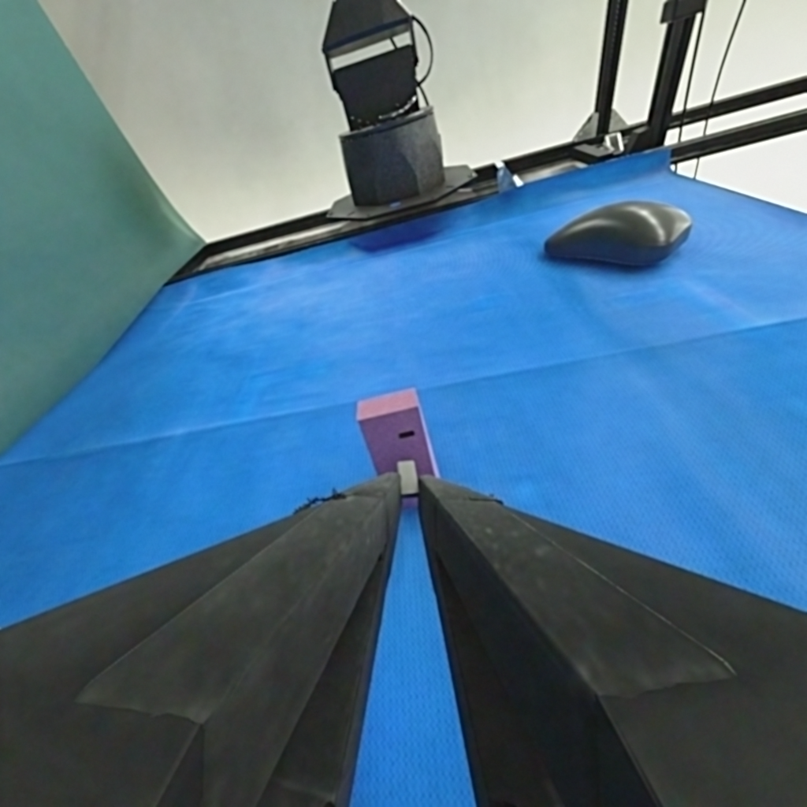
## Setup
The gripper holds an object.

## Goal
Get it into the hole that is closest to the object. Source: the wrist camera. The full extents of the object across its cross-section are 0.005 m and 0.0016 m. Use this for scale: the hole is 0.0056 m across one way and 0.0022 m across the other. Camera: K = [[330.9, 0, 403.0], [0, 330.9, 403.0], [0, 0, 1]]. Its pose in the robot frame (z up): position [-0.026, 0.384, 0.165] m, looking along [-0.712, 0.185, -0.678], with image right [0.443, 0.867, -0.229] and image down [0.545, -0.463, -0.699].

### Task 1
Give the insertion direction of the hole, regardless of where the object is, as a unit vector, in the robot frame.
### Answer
[-0.92, 0.32, -0.23]
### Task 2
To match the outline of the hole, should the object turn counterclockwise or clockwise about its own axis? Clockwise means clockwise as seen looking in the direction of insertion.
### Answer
counterclockwise
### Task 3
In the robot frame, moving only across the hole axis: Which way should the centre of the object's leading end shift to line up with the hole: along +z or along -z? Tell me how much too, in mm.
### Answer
-z, 4.5 mm
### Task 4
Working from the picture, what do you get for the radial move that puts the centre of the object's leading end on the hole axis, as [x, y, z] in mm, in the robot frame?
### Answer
[1.3, 0.6, -4.5]
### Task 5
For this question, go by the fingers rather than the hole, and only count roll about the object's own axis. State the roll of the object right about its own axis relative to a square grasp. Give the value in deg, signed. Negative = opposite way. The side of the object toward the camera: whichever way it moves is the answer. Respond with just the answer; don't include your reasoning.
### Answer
-1
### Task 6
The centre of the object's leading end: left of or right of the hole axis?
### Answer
left
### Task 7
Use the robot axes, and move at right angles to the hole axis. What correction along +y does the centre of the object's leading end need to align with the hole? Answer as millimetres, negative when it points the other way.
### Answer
0.6
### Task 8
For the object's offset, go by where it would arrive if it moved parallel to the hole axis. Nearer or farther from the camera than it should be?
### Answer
nearer
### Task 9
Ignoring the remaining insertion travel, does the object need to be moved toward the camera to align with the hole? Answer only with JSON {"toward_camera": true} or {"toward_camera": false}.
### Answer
{"toward_camera": false}
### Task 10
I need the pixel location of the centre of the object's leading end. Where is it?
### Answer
[405, 463]
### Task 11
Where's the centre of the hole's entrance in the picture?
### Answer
[406, 434]
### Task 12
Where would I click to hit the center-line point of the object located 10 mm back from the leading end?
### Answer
[409, 487]
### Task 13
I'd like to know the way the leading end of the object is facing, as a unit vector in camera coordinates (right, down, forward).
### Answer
[-0.09, -0.49, 0.87]
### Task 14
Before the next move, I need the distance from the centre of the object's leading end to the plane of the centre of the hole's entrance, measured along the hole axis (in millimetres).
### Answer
20.8 mm
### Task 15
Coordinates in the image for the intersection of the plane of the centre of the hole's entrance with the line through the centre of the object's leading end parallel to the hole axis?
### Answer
[400, 424]
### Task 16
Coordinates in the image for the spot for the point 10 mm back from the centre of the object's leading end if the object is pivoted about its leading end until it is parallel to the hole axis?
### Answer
[408, 487]
